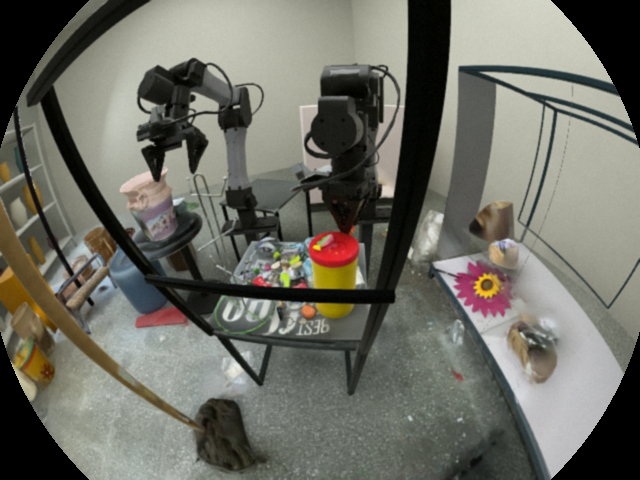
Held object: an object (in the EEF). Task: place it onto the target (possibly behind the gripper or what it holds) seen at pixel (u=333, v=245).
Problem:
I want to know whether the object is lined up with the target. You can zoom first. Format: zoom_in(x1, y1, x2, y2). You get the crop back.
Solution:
zoom_in(280, 170, 420, 310)
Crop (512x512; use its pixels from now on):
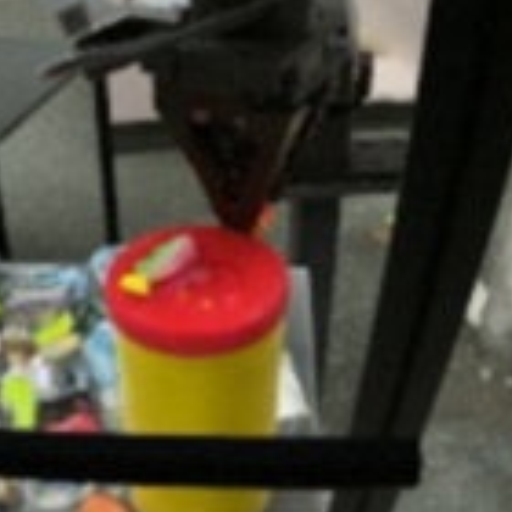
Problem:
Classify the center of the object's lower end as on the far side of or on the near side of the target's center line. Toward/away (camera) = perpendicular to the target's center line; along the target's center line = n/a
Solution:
far side
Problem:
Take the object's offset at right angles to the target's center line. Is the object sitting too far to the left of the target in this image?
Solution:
No
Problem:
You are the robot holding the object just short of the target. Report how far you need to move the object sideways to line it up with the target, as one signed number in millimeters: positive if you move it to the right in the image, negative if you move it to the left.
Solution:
-24.9 mm
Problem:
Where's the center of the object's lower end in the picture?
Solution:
[247, 219]
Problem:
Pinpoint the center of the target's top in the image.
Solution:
[196, 274]
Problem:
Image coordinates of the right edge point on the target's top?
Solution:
[288, 274]
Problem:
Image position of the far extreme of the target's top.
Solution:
[198, 225]
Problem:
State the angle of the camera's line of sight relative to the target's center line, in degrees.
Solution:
54°
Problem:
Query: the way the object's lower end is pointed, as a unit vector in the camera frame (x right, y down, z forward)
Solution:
[0.05, 0.82, 0.57]
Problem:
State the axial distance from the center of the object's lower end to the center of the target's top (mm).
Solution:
3.8 mm
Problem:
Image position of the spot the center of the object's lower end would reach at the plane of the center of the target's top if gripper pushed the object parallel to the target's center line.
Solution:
[247, 225]
